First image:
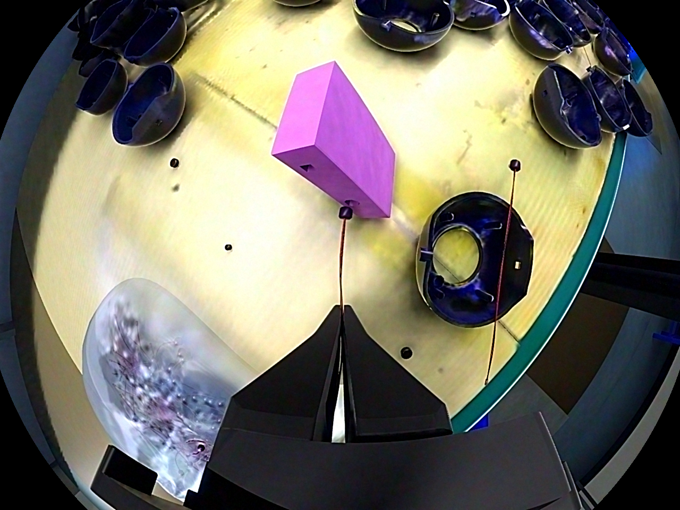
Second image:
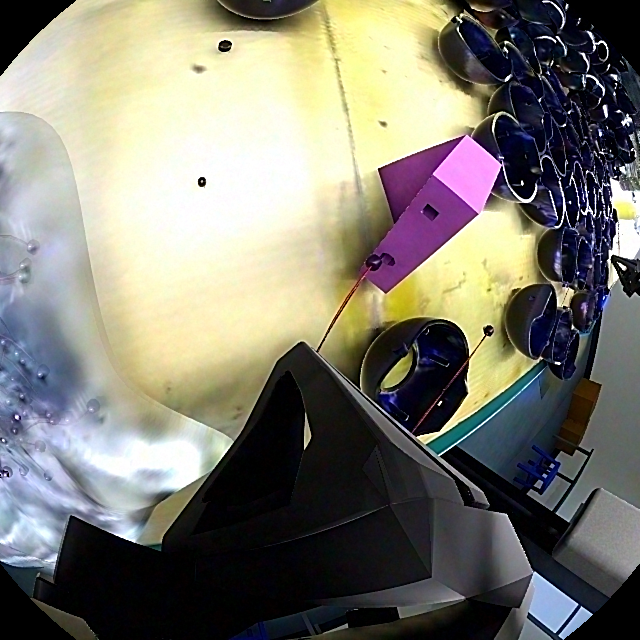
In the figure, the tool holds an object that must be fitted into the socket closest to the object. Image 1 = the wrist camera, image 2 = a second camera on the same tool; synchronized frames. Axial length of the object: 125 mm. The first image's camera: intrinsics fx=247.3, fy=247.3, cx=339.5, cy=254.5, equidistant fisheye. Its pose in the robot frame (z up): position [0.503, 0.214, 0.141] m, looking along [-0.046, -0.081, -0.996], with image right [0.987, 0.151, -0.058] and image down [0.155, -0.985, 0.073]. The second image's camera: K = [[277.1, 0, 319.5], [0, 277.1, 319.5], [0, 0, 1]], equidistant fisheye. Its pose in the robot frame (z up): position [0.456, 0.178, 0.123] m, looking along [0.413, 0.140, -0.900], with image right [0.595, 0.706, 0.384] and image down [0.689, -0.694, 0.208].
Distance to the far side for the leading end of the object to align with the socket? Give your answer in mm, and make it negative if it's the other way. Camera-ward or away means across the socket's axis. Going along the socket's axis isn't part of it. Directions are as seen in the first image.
-3
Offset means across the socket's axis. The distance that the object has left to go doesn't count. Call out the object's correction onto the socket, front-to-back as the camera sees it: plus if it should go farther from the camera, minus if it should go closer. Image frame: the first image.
-3 mm
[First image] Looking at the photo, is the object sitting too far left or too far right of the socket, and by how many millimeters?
Too far left, 3 mm
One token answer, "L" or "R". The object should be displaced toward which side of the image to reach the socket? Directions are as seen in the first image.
R
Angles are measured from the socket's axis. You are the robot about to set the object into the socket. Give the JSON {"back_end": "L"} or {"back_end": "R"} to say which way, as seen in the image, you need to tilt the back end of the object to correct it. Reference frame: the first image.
{"back_end": "L"}
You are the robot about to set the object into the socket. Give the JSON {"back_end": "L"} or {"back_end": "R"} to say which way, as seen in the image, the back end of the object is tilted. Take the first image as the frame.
{"back_end": "R"}
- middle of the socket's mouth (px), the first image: (352, 203)
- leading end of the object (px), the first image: (345, 208)
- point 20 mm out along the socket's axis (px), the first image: (346, 246)
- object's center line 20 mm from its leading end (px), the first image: (342, 251)
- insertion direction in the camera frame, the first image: [0.14, -0.98, 0.12]
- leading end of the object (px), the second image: (376, 258)
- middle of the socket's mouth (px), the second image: (387, 259)
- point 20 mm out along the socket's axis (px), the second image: (360, 294)
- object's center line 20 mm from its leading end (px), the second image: (350, 294)
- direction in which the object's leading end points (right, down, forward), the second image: [0.56, -0.77, 0.29]
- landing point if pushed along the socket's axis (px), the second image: (378, 255)
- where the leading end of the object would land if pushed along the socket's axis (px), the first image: (346, 204)
